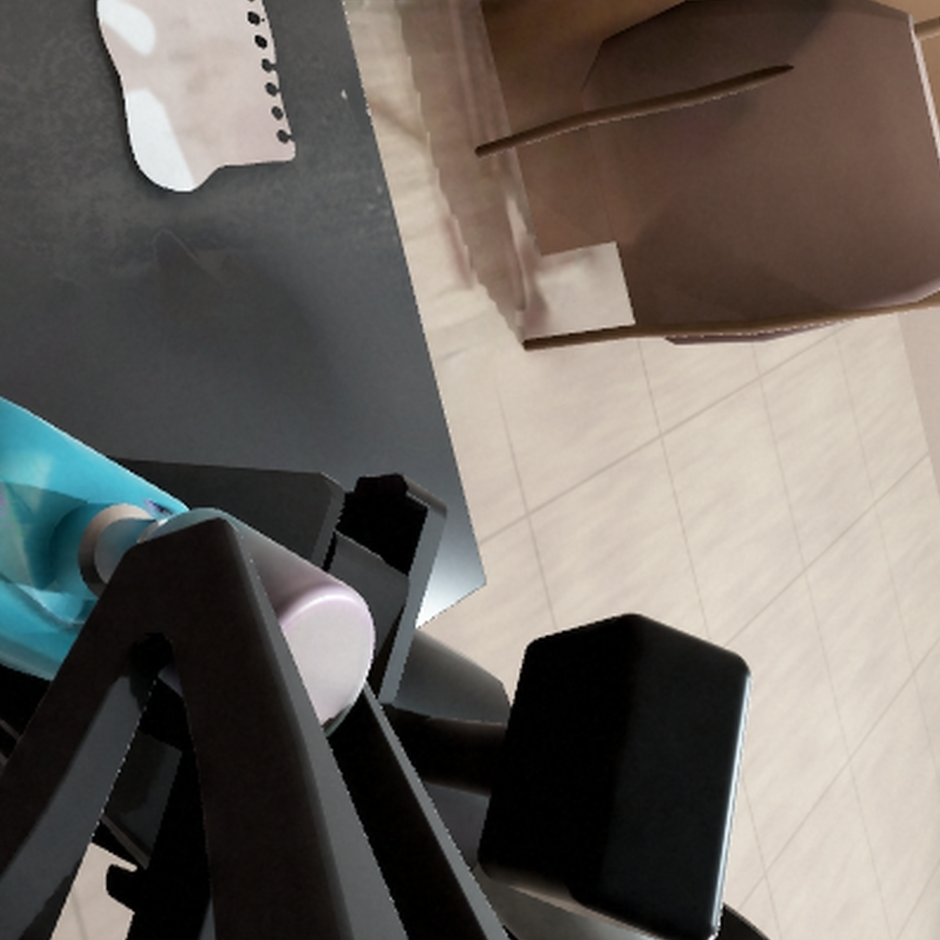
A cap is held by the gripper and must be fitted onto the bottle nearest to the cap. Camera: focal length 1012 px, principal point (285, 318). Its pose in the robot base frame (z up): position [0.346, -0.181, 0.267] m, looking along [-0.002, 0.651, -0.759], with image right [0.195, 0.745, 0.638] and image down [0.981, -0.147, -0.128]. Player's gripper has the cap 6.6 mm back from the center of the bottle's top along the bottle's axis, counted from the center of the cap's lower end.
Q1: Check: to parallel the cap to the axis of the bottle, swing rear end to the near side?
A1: yes
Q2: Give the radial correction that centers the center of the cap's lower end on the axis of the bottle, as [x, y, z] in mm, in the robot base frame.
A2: [-2.9, 1.8, 0.0]
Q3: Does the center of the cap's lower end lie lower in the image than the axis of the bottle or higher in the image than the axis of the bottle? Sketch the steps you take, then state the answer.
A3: Leading end at (186, 586), bottle at (165, 556)
Gap along the axis ≈ 6.6 mm
Pushed straight on, it lands at (158, 582)
Its miss has a component of 26.2 px toward the bottom of the picture
Scale that way ≈ 7.69 px/mm
Offset = 26.2 / 7.69 = 3.4 mm
Final answer: lower
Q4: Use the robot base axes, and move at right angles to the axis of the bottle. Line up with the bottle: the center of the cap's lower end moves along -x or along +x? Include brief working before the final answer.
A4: Move toward the bottom of the picture ≈ -3.4 mm, along [0.92, -0.38, 0.00]
Move to the far side ≈ 0.5 mm, along [0.38, 0.92, 0.00]
x: -3.4 × 0.92 + 0.5 × 0.38 = -2.9 mm
Final answer: -x
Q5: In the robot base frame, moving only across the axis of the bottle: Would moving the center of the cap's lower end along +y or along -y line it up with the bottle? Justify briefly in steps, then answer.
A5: Move toward the bottom of the picture ≈ -3.4 mm, along [0.92, -0.38, 0.00]
Move to the far side ≈ 0.5 mm, along [0.38, 0.92, 0.00]
y: -3.4 × -0.38 + 0.5 × 0.92 = 1.8 mm
Final answer: +y
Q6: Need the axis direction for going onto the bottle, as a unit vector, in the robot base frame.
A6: [0.00, 0.00, -1.00]
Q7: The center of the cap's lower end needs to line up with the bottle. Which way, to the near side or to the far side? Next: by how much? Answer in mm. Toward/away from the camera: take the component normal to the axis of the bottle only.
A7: far side, 0.5 mm
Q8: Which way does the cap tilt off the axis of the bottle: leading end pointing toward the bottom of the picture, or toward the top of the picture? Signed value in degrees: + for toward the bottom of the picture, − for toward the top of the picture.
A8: -19
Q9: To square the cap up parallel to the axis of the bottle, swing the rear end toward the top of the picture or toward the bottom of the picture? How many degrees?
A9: up, 19°
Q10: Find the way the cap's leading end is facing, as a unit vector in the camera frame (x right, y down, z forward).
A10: [-0.65, -0.22, 0.73]
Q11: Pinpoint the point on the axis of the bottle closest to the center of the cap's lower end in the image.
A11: (192, 559)
